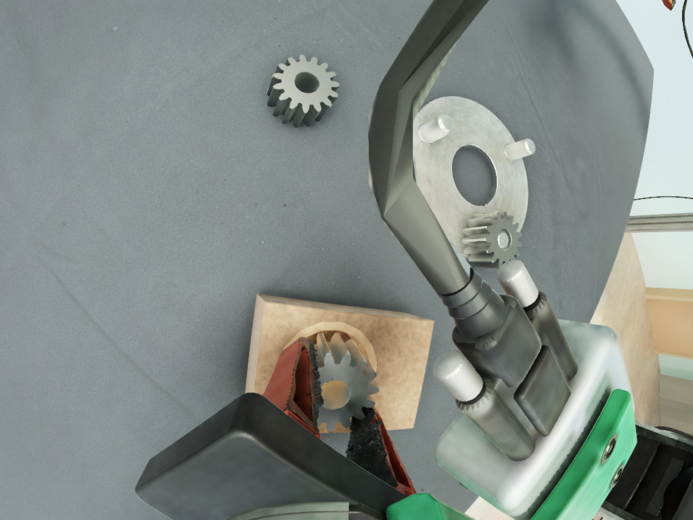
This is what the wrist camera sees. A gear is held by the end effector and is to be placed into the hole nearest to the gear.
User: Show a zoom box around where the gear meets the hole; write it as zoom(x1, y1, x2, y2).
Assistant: zoom(220, 260, 390, 430)
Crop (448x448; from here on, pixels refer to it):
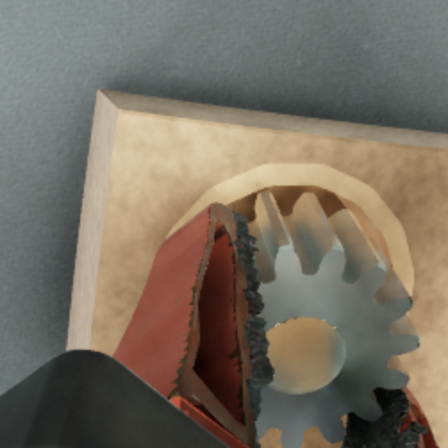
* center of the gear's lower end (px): (277, 289)
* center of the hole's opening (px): (287, 297)
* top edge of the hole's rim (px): (286, 183)
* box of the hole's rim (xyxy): [173, 185, 394, 401]
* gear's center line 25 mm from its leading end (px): (300, 355)
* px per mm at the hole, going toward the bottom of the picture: 4.6
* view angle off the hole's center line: 26°
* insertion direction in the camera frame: [-0.36, 0.00, 0.93]
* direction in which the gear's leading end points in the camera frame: [-0.21, -0.15, 0.97]
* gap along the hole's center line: 5 mm
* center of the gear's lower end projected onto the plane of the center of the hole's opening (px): (269, 281)
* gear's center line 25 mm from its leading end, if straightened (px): (322, 333)
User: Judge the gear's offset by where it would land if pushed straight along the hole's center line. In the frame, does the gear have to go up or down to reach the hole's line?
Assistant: It has to go down in the frame.
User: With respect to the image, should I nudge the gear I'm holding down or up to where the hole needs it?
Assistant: down
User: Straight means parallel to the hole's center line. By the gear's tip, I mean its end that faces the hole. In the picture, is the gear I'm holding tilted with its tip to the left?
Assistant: No
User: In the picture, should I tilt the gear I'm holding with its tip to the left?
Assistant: Yes
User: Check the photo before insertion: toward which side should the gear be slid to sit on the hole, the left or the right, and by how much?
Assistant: The right, 4 mm
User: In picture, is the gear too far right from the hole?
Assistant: No
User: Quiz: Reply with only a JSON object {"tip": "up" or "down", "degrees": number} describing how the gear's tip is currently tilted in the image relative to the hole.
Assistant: {"tip": "up", "degrees": 9}
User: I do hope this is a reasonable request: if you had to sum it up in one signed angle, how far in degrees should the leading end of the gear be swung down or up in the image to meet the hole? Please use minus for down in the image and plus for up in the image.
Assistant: -9°
